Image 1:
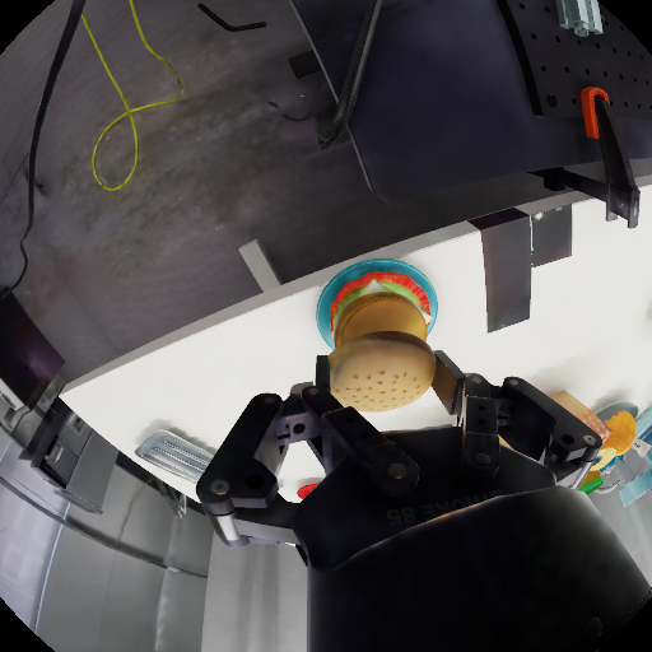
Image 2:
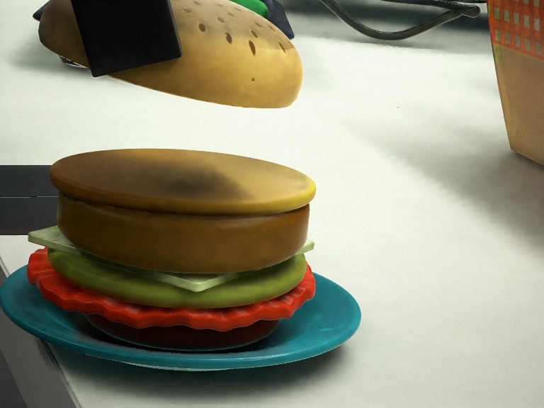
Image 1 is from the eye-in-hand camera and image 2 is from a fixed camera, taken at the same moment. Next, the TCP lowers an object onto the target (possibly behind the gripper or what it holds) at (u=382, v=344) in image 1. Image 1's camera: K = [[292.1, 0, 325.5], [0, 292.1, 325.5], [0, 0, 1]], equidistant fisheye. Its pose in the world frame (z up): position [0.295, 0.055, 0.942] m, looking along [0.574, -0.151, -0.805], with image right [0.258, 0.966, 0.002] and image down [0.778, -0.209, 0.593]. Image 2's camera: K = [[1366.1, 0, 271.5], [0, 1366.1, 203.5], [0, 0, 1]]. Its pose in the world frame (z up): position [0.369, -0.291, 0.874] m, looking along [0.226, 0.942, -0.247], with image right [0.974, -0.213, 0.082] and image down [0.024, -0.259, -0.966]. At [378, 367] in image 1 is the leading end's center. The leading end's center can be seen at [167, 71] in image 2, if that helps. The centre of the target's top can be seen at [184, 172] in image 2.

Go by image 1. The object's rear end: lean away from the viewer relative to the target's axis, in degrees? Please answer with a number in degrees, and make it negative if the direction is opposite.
10

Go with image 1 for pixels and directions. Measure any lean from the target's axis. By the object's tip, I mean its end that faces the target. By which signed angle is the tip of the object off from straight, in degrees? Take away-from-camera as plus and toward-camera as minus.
-10°
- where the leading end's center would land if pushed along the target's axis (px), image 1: [373, 338]

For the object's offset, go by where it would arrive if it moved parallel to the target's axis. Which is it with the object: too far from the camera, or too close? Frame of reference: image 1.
Too close to the camera, 7 mm.
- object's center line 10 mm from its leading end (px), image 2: [177, 34]
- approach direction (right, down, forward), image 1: [0.00, -0.59, 0.81]
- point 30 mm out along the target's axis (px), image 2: [191, 61]

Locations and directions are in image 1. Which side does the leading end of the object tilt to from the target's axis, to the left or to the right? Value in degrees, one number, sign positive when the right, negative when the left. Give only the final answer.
2

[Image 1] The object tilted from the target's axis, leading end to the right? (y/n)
yes
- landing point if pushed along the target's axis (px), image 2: [161, 177]
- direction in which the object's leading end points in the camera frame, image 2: [-0.26, 0.94, 0.23]
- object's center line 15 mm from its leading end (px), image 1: [382, 388]
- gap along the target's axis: 28 mm
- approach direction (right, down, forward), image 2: [-0.08, 0.97, 0.25]
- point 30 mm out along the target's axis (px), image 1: [389, 375]
